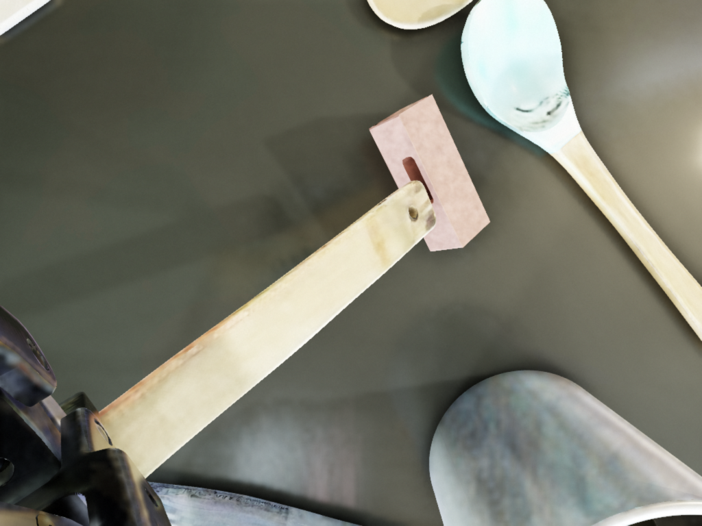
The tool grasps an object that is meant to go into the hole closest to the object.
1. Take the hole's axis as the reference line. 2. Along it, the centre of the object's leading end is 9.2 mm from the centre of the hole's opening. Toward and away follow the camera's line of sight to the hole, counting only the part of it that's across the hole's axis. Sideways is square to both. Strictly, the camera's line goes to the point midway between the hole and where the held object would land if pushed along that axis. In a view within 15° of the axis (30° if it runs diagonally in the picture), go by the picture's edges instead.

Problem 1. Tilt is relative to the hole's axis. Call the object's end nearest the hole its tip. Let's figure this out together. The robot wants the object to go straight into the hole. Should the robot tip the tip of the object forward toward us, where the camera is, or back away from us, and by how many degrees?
Forward toward us, 10 degrees.
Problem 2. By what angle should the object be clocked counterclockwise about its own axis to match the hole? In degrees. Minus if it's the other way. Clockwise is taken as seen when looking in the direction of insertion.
3
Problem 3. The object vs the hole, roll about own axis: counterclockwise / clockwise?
clockwise
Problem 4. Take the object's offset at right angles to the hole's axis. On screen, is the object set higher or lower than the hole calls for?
lower
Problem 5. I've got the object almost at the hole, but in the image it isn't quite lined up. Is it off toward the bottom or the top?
bottom
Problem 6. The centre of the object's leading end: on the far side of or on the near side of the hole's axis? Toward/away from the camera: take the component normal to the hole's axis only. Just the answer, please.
near side
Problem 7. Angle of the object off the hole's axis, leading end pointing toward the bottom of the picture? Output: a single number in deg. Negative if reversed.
0
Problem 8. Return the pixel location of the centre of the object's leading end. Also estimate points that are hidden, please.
(426, 201)
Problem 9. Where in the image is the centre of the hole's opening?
(417, 181)
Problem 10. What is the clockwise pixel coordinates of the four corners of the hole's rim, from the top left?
(400, 159), (412, 155), (435, 203), (423, 206)
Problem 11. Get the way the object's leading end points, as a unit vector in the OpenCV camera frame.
[0.58, -0.47, 0.67]
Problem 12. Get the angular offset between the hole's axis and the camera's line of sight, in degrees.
47
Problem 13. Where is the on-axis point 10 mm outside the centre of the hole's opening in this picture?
(405, 190)
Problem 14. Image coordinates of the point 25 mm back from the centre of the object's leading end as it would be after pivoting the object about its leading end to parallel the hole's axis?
(393, 227)
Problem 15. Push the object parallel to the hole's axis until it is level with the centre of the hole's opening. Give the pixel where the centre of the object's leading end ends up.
(437, 192)
